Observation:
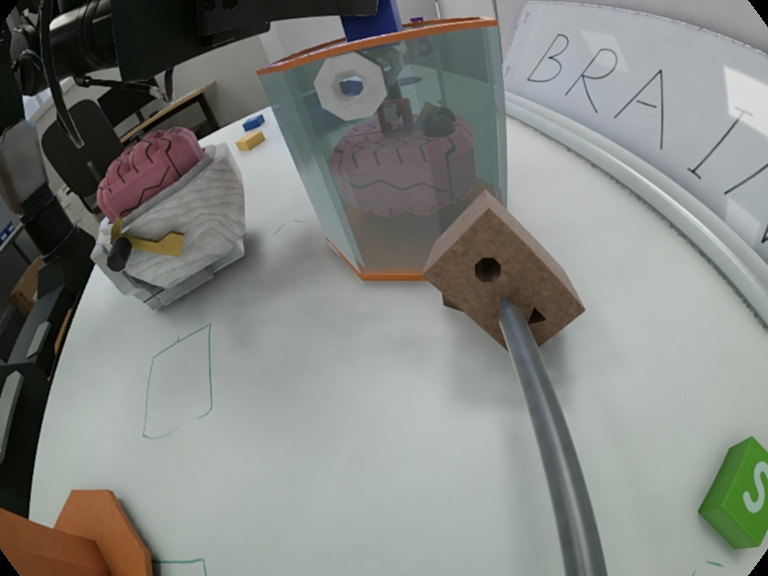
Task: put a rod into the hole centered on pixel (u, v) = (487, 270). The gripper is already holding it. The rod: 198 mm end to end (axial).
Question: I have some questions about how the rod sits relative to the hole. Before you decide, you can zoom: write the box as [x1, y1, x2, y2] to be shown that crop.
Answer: [410, 200, 610, 400]
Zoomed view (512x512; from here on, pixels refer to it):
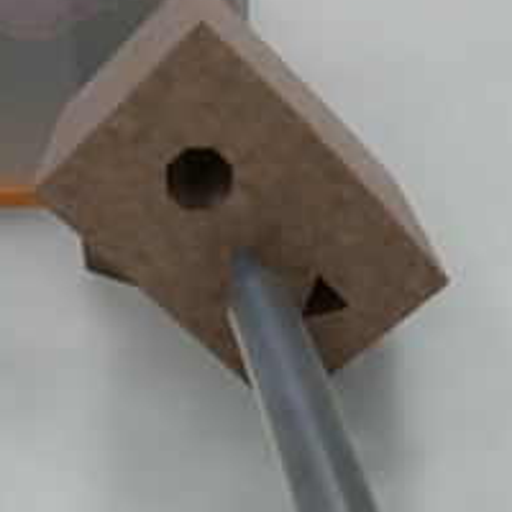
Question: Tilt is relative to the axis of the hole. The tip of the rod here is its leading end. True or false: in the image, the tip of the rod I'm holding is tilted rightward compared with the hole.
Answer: False
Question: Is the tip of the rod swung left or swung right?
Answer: It's swung left.
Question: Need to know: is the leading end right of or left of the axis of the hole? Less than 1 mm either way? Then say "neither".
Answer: Right
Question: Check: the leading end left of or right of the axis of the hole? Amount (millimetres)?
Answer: 3.5 mm right
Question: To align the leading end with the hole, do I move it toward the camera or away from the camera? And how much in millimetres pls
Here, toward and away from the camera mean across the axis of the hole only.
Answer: 9.1 mm toward
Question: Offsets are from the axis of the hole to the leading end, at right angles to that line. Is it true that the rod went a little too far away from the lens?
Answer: Yes
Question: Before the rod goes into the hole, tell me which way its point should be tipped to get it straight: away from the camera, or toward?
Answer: Away
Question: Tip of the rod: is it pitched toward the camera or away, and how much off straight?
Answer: Toward, 10°
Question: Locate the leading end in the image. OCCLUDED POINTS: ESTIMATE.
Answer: (240, 258)
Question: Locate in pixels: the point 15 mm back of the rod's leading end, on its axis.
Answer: (279, 355)
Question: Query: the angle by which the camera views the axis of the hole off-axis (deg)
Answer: 23
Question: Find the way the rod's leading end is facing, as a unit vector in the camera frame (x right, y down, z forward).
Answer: [0.04, -0.56, 0.83]
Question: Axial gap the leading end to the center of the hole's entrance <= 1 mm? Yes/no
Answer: Yes
